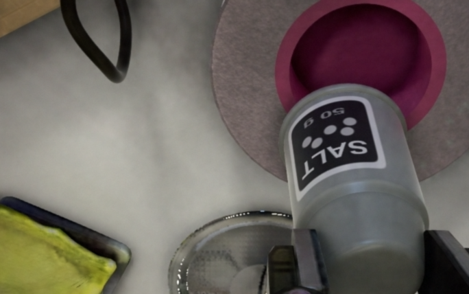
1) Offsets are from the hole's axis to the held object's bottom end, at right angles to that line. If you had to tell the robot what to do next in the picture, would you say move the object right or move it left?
I'd say move it right.
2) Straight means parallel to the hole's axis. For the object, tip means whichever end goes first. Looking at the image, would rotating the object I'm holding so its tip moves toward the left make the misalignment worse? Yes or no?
Yes
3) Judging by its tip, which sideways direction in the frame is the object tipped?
Left
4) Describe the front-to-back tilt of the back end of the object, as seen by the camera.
Leaning away from the camera
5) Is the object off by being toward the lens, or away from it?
Away from the lens, 21.7 mm.
